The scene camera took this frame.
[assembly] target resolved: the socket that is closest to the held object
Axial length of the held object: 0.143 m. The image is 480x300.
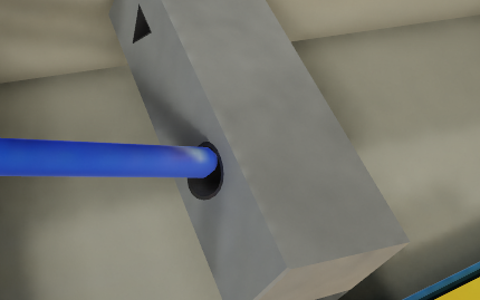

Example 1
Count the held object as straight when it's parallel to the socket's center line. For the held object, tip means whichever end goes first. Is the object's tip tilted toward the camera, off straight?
Yes.
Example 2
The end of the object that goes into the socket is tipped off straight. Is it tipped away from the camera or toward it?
toward
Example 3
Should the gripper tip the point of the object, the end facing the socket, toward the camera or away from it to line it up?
Away from it
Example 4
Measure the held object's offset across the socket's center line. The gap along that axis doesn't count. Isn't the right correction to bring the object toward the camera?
No
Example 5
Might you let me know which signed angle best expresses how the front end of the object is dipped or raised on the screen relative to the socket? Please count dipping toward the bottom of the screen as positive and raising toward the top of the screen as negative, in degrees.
+4°
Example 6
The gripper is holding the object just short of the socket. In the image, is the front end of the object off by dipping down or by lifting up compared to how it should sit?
down
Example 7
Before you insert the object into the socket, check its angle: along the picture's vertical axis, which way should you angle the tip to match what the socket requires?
Up
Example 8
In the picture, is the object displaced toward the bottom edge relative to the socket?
No
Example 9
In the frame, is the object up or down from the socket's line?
It's up from the line in the frame.
